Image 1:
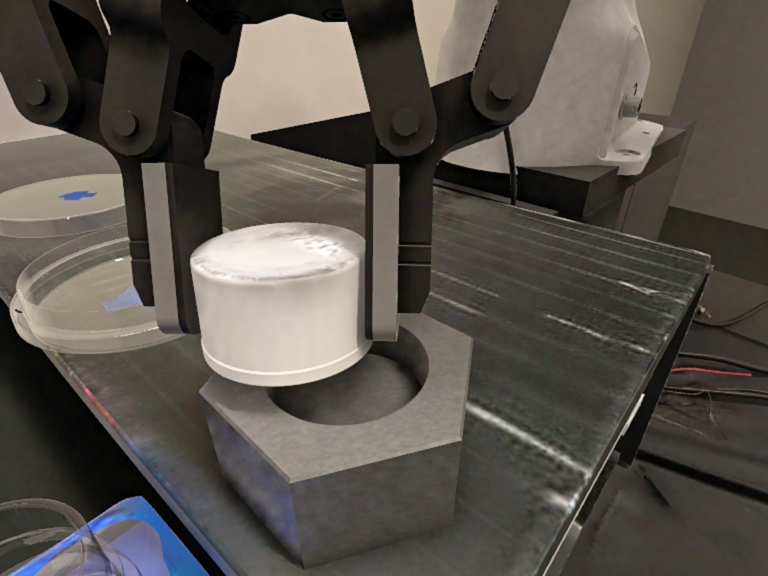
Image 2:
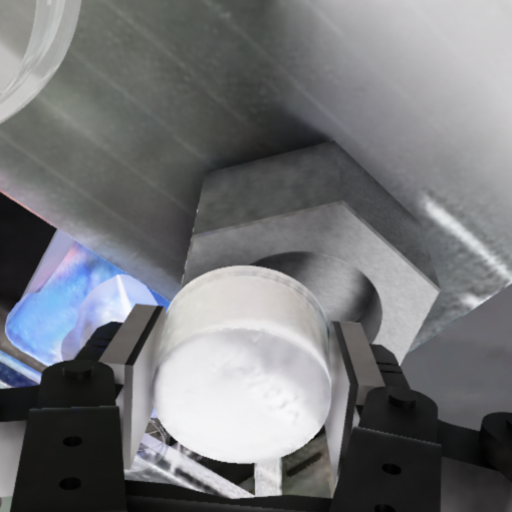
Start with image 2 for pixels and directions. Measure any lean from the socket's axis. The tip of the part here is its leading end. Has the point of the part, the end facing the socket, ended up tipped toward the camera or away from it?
Away from it
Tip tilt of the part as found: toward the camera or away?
As found, the tip is tilted 6.0° away from the camera.
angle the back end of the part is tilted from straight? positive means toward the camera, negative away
+6.0°
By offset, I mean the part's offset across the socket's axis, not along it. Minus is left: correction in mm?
13.1 mm
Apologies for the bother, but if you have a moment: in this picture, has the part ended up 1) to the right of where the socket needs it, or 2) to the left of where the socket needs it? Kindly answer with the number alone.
2
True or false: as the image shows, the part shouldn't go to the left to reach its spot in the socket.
True
